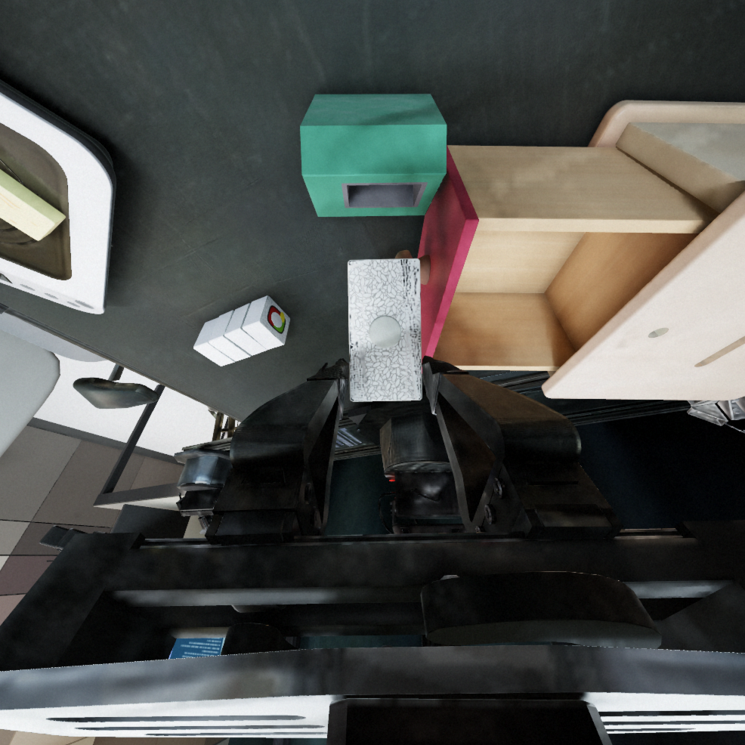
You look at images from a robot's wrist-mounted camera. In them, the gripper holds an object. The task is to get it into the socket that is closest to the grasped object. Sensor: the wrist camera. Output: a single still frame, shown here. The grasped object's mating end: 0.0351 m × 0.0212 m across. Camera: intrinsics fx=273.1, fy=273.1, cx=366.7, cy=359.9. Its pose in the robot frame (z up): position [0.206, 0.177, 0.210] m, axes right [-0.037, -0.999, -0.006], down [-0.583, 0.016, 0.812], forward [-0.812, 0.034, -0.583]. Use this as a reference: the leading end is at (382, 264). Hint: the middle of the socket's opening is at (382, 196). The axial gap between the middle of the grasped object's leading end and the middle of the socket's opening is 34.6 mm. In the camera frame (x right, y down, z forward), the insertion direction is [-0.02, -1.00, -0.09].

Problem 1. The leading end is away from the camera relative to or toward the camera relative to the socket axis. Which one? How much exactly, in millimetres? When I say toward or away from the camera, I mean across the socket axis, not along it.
2.4 mm toward
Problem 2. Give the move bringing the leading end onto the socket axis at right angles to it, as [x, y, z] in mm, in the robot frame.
[-1.8, -0.6, -1.6]
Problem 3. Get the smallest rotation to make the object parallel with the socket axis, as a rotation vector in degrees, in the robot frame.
[0, 0, 0]
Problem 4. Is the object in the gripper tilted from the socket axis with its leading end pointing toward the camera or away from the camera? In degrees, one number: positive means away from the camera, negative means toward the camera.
0
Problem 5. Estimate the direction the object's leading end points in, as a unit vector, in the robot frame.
[0.66, 0.00, -0.75]
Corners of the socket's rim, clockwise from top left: (346, 185), (422, 184), (413, 205), (349, 206)
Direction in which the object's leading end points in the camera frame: [-0.02, -1.00, -0.10]
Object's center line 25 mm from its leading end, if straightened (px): (383, 313)
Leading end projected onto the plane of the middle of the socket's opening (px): (381, 193)
